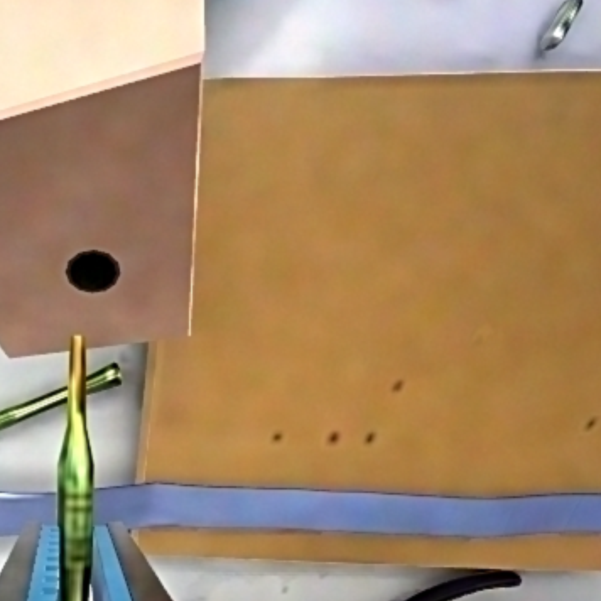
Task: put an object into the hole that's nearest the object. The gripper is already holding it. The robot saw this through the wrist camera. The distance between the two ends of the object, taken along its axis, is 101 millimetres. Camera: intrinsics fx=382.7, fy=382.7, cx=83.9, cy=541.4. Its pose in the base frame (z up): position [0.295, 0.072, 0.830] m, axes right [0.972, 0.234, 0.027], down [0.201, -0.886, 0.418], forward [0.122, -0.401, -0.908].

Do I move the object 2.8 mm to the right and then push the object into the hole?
Not yet. Tilt the object's tail end 16.1 degrees toward the viewer, pivoting on its leading end. Then make that move, and push it straight in.
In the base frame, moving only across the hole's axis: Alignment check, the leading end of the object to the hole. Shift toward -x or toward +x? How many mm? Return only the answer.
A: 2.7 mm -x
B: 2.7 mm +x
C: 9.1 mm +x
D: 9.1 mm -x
B
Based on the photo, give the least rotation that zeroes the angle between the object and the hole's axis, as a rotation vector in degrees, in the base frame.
[-16, -3, 0]
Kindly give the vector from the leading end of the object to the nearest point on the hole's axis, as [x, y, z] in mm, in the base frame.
[2.7, 0.4, -0.2]
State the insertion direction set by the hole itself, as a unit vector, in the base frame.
[-0.17, 0.86, -0.49]
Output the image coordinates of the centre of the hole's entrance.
(93, 273)
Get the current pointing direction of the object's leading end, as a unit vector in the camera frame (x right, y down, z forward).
[0.02, -0.98, -0.20]
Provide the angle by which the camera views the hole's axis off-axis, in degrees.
50.4 degrees
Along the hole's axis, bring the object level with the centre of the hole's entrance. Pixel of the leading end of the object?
(79, 271)
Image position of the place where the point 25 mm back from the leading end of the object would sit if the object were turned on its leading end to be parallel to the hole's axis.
(75, 460)
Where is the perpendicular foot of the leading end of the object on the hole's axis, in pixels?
(91, 339)
